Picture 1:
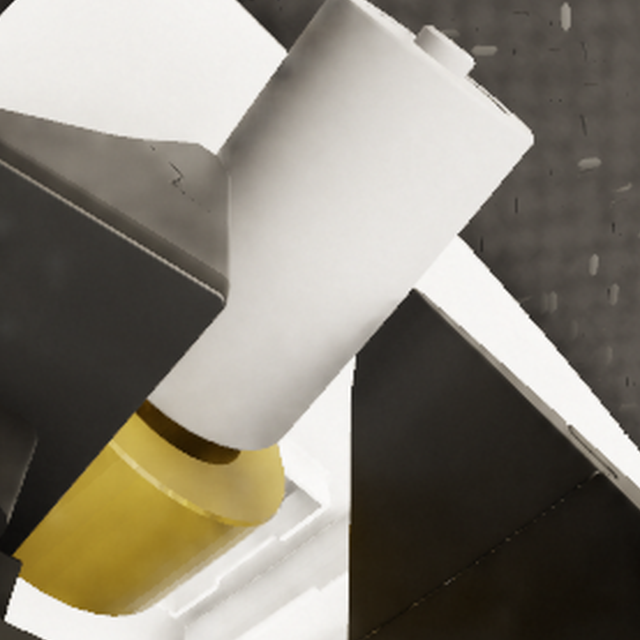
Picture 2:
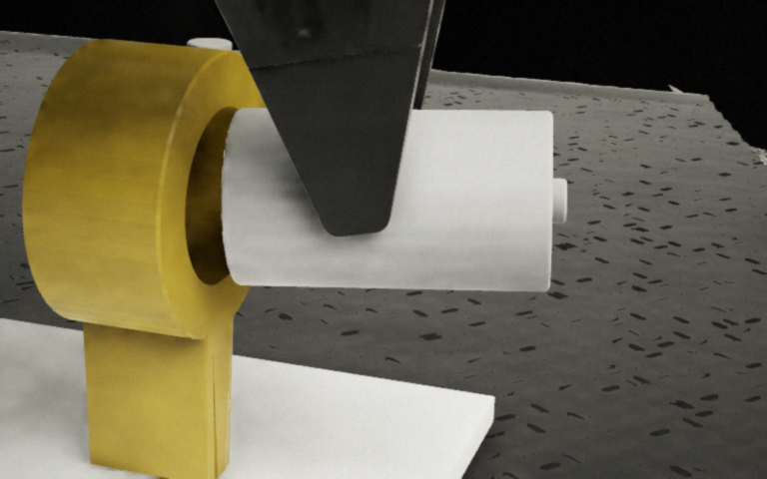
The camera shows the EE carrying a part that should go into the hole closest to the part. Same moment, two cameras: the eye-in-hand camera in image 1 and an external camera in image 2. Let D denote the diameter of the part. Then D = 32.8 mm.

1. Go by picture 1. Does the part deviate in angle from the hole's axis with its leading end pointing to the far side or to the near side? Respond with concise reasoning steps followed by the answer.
If it were straight, the part would be seen about 68° from end-on
It's seen about 62° from end-on
Its back end leans 68 - 62 = 6° to the near side, so its leading end points to the far side
=> far side
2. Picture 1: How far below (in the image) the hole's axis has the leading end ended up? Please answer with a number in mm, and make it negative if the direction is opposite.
2.9
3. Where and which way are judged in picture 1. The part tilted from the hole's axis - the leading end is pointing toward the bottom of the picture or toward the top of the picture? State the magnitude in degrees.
10° down
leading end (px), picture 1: (196, 372)
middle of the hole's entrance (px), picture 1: (165, 374)
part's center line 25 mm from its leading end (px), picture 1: (292, 248)
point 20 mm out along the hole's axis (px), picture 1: (259, 290)
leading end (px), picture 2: (236, 196)
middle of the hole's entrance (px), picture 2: (222, 196)
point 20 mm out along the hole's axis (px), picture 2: (322, 208)
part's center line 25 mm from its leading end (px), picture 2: (369, 198)
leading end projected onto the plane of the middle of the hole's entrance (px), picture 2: (216, 194)
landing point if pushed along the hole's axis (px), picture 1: (178, 388)
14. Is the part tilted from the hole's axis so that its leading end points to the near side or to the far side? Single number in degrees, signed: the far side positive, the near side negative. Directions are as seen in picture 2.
-10
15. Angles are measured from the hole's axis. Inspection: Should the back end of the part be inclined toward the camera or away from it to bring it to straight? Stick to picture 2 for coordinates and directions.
The back end should be inclined 10° toward the camera.
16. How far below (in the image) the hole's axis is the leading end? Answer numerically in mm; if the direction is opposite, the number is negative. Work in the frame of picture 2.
-0.2
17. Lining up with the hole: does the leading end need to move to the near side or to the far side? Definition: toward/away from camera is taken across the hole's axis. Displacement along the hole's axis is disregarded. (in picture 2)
far side
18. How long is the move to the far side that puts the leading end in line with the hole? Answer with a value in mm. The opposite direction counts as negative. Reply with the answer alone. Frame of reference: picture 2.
2.9
